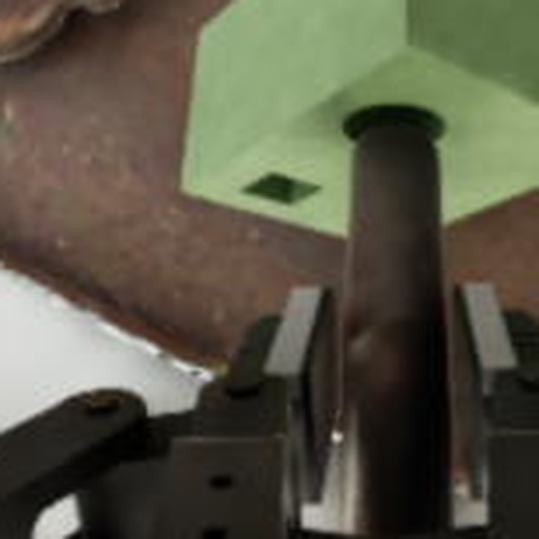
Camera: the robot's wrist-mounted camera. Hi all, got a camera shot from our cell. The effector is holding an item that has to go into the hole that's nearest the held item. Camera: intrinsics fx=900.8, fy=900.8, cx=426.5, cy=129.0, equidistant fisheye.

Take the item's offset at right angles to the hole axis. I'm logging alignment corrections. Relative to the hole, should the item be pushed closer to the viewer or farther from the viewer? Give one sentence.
It should be pushed closer to the viewer.
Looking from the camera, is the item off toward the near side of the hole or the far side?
Far side
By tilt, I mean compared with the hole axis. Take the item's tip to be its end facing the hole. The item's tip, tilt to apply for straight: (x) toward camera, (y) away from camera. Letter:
x
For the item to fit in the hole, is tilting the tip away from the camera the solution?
No
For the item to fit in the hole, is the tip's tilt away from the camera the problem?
Yes
